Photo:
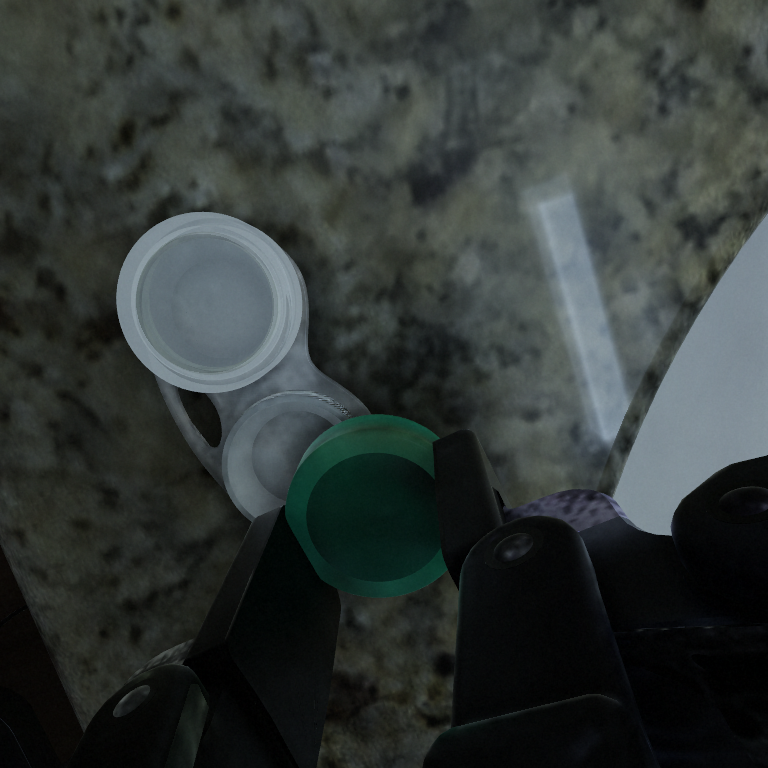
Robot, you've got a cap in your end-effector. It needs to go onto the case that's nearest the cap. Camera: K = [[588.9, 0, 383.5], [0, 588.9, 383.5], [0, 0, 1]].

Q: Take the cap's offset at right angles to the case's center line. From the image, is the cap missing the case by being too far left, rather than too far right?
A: No

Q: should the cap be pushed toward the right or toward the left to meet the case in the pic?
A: toward the left

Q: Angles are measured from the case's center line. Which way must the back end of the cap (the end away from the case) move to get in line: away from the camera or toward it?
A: Toward it

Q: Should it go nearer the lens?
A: Yes

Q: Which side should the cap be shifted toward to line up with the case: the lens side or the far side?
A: the lens side
